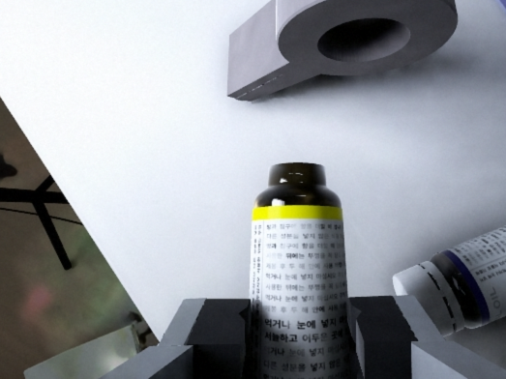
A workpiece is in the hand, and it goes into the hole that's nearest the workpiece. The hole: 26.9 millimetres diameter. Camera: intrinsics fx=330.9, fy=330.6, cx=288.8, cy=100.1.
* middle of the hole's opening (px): (362, 42)
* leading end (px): (296, 168)
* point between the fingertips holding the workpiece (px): (298, 324)
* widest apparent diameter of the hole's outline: 94 px
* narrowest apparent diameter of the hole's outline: 42 px
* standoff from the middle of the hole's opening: 36 mm
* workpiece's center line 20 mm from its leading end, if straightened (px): (298, 246)
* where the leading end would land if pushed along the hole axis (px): (293, 52)

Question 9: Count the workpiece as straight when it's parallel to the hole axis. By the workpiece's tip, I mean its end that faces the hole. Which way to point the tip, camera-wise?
Toward the camera.

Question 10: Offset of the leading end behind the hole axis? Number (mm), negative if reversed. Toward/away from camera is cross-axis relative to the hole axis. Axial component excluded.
3

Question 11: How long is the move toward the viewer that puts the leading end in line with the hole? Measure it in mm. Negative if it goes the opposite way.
3

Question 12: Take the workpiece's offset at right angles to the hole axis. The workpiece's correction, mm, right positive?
21 mm

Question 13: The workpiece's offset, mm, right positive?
-21 mm
